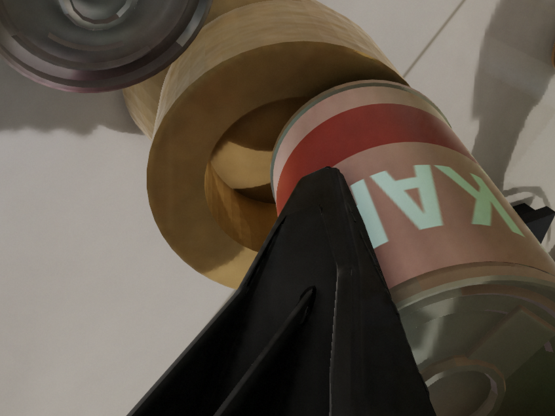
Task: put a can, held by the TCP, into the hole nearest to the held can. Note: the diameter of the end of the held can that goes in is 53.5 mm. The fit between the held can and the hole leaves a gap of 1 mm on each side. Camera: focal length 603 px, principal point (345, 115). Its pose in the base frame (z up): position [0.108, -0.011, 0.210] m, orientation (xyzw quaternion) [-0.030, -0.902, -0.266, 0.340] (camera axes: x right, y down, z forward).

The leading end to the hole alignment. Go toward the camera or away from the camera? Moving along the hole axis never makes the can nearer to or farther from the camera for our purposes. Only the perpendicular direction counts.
away
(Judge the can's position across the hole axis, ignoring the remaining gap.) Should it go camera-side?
No.
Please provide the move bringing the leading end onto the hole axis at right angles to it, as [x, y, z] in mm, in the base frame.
[15.1, 10.9, -6.8]
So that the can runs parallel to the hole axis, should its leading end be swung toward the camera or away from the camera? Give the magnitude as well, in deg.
toward, 1°
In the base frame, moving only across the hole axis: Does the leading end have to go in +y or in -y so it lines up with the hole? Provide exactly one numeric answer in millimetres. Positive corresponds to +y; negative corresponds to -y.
10.9
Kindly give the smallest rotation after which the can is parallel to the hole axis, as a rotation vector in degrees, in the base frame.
[0, -1, 0]
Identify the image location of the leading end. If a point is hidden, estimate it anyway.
(364, 167)
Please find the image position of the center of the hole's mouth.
(298, 181)
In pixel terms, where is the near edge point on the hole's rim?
(268, 102)
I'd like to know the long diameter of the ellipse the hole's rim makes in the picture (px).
185 px
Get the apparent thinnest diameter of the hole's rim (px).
157 px
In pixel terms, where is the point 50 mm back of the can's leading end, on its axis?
(413, 283)
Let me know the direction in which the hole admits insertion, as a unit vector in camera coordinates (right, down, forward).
[-0.20, -0.41, 0.89]
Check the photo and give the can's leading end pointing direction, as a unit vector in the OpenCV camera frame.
[-0.18, -0.41, 0.89]
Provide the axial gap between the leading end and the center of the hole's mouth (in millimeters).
11.0 mm
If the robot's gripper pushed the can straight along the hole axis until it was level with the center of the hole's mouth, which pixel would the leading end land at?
(356, 149)
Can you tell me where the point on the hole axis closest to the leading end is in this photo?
(303, 201)
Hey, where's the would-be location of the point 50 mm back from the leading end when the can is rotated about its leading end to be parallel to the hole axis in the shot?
(418, 283)
